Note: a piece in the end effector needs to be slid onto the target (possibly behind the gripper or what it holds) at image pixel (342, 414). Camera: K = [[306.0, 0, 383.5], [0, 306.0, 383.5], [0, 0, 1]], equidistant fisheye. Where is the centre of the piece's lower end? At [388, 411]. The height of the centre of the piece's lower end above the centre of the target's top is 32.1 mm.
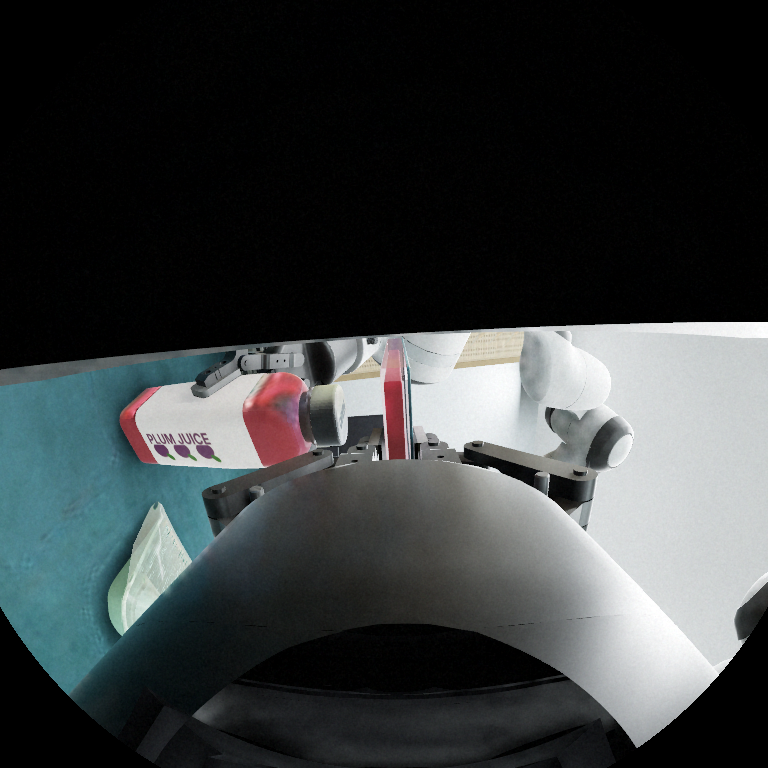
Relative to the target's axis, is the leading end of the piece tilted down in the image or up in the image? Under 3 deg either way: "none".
none
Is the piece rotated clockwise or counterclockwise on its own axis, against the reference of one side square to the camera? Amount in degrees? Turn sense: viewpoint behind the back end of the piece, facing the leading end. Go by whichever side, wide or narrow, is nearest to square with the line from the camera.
20 deg counterclockwise
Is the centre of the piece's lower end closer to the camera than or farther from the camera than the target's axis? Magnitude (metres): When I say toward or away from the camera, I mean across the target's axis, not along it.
Hard to tell from this view: somewhere between 0.0040 m closer and 0.0120 m farther. A closer look or another angle would help.
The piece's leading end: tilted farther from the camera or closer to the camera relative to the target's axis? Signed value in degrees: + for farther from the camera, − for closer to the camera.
0
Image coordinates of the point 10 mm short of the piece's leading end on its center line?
[403, 410]
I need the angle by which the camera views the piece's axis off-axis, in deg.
88
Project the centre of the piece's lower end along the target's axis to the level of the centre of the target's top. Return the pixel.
[342, 415]
